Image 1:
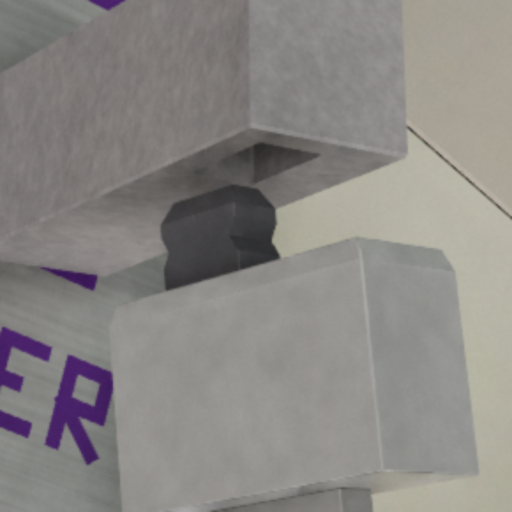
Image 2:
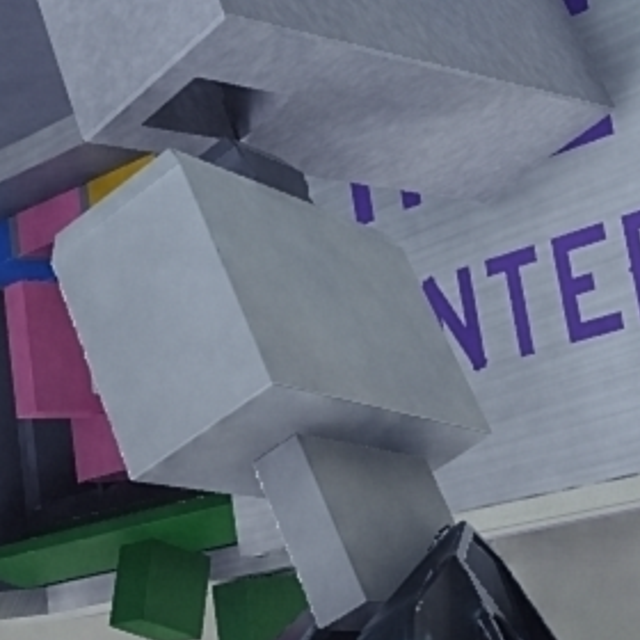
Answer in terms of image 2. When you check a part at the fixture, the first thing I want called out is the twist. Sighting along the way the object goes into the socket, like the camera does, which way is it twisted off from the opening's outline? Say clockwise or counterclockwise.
clockwise
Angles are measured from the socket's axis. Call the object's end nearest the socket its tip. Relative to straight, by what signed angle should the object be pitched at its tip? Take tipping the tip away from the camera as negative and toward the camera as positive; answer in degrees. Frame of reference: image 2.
+3°
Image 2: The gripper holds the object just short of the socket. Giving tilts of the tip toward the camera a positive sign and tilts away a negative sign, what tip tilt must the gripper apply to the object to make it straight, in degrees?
+3°
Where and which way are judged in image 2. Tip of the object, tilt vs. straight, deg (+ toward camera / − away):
-3°
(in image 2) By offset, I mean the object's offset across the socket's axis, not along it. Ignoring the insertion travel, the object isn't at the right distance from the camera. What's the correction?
Bring it closer to the camera.
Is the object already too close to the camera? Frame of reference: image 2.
No
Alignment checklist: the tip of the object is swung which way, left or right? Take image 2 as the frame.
left
